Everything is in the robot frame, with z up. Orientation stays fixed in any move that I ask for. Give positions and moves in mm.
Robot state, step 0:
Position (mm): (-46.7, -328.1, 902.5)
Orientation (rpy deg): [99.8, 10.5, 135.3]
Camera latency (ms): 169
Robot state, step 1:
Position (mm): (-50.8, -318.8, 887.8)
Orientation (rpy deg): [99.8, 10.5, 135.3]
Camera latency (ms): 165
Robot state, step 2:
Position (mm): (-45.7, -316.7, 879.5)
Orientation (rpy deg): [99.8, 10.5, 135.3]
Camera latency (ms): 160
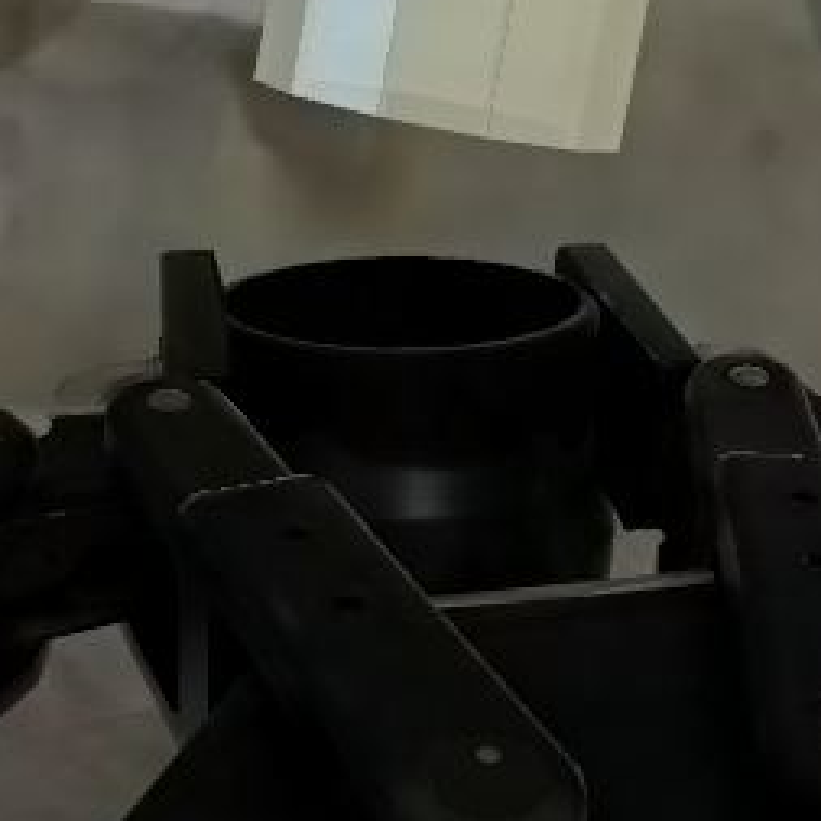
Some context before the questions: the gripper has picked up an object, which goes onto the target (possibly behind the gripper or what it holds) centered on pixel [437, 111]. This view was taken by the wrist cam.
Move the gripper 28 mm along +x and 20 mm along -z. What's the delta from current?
(28.0, 0.0, -20.0)

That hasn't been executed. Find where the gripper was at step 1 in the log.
(-50.8, -318.8, 887.8)
